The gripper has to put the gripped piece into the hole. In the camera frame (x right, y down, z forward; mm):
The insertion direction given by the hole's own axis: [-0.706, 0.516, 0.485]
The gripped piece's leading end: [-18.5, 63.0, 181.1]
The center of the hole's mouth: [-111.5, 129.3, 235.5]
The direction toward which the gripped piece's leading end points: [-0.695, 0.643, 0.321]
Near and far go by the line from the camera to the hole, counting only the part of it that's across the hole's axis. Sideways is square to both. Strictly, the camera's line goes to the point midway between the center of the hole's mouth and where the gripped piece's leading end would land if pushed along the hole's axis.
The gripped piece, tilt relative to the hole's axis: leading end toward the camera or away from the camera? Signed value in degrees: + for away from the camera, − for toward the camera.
-8
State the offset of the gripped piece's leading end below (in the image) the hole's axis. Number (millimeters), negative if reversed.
-1.0
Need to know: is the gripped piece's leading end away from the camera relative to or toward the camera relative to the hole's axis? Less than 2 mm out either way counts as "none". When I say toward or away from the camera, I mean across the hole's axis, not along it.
Away
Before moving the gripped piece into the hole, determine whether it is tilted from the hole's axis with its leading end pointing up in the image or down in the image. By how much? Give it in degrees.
9 degrees down
